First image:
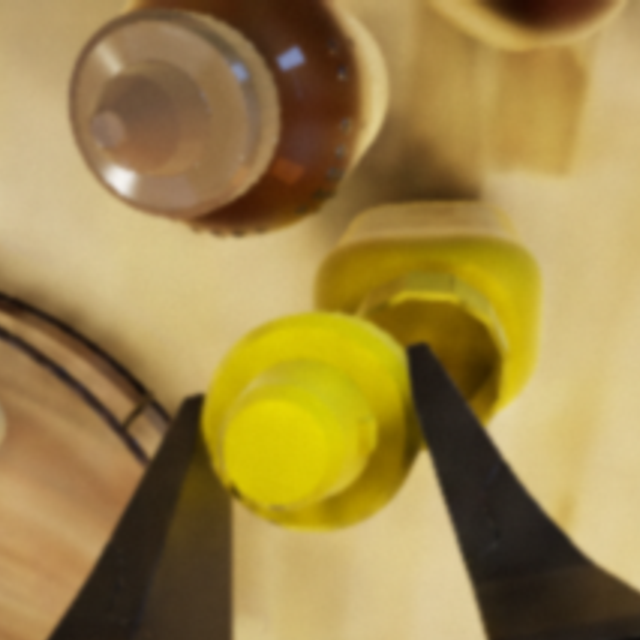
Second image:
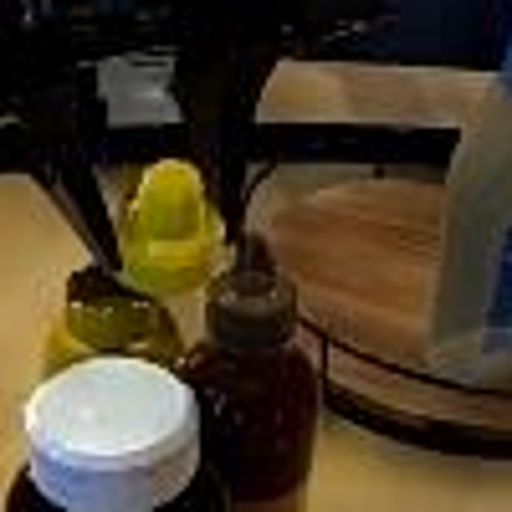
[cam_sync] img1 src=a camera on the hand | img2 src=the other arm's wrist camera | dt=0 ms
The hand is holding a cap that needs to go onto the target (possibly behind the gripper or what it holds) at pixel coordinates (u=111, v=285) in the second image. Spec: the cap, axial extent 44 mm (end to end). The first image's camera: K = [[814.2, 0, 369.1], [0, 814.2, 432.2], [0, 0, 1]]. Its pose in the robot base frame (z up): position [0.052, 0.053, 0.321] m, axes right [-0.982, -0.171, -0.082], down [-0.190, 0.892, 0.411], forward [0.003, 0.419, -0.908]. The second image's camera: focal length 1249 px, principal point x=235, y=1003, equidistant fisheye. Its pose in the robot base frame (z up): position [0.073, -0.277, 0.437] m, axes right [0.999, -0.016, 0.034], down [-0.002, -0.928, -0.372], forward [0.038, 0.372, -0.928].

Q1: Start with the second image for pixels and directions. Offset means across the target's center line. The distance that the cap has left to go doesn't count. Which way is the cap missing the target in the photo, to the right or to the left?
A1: It's missing it to the right.
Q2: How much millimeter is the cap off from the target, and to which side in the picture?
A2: 18.6 mm to the right
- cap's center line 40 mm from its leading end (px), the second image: x=171, y=182
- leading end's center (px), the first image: x=325, y=413
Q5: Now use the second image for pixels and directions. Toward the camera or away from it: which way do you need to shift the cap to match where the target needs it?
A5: Toward
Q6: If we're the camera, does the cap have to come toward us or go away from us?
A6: toward us
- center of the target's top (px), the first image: x=423, y=374
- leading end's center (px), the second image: x=162, y=256
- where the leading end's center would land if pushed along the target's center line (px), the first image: x=329, y=401
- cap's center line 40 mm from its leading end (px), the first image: x=280, y=448
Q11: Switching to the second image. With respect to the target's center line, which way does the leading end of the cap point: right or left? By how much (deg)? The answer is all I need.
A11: left, 4 degrees
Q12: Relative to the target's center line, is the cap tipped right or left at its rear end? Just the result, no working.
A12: right
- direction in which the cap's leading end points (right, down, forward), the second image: [-0.12, 0.13, 0.98]
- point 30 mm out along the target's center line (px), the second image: x=108, y=218
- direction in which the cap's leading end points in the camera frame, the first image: [0.12, -0.16, 0.98]
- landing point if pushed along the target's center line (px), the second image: x=162, y=270
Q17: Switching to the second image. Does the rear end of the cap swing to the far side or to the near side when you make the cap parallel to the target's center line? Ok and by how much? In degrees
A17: far side, 15 degrees
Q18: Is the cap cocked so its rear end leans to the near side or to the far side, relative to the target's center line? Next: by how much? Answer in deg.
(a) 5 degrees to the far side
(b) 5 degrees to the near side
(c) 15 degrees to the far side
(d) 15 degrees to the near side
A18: d
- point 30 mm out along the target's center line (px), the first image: x=419, y=435
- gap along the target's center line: 6.7 mm
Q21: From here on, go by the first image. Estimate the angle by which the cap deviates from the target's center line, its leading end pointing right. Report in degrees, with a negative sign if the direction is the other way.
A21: +5
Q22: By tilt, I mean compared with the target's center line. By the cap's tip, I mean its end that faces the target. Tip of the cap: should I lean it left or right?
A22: Left.
